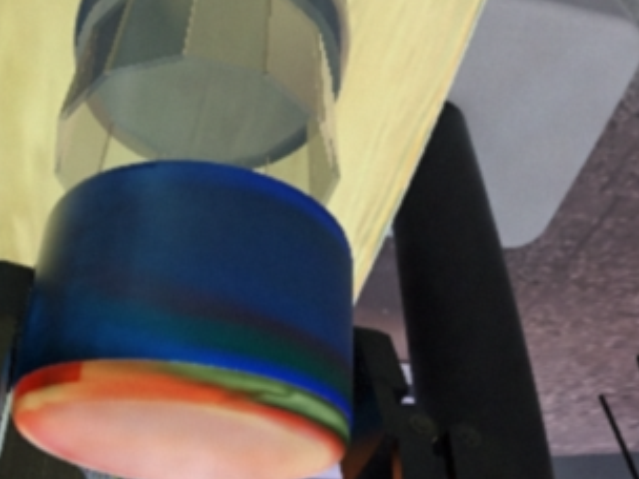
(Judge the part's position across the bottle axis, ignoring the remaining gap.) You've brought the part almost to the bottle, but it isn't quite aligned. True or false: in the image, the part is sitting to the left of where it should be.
False
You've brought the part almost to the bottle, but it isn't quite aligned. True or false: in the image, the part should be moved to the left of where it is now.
True
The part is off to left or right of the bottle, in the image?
Right
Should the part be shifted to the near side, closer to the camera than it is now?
Yes
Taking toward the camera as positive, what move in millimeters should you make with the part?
16.2 mm
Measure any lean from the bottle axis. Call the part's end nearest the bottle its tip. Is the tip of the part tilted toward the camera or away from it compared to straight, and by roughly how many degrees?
Toward the camera, 7°
